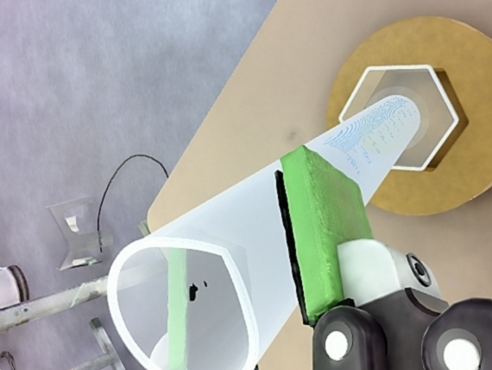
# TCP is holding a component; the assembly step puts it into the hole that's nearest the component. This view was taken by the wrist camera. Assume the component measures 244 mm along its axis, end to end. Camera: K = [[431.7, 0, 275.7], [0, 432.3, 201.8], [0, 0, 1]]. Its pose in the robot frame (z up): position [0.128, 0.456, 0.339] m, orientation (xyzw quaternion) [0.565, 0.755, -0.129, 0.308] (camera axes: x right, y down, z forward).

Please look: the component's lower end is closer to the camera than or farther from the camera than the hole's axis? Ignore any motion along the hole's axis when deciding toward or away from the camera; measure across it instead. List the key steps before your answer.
Leading end at (396, 118), hole at (409, 120)
Gap along the axis ≈ 20.2 mm
Pushed straight in, it lands at (407, 118)
Its miss has a component of 1.8 px farther from the camera
Scale that way ≈ 1.39 px/mm
Offset = 1.8 / 1.39 = 1.3 mm
Answer: Farther
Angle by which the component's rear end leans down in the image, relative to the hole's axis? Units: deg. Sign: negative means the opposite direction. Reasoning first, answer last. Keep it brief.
Leading end at (396, 118)
50 mm back along its center line: (381, 132)
If it were straight, that would be at (362, 118)
The difference has a component of 13.5 px down in the image
At about 1.78 px/mm, that's 13.5 / 1.78 = 7.6 mm
Its rear end leans asin(7.6 / 50) = 9° that way, so its leading end points up in the image
Answer: 9
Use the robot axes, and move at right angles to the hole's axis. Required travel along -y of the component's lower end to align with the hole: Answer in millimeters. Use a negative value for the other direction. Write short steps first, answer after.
Move down in the image ≈ 1.1 mm, along [0.97, 0.23, 0.00]
Move farther from the camera ≈ -1.3 mm, along [0.23, -0.97, 0.00]
y: 1.1 × 0.23 + -1.3 × -0.97 = 1.5 mm
Answer: -1.5
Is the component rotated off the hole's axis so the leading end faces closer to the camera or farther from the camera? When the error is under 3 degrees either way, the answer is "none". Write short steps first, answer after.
Leading end at (396, 118)
50 mm back along its center line: (381, 132)
If it were straight, that would be at (362, 118)
The difference has a component of 18.5 px closer to the camera
At about 1.62 px/mm, that's 18.5 / 1.62 = 11.4 mm
Its rear end leans asin(11.4 / 50) = 13° that way, so its leading end points farther from the camera
Answer: Farther
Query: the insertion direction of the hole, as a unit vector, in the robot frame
[0.00, 0.00, -1.00]
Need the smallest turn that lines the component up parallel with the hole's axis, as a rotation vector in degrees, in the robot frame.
[15, -6, 0]
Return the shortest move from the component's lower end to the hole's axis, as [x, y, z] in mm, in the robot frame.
[0.8, 1.5, 0.0]
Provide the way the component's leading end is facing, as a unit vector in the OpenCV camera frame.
[0.40, -0.32, 0.86]
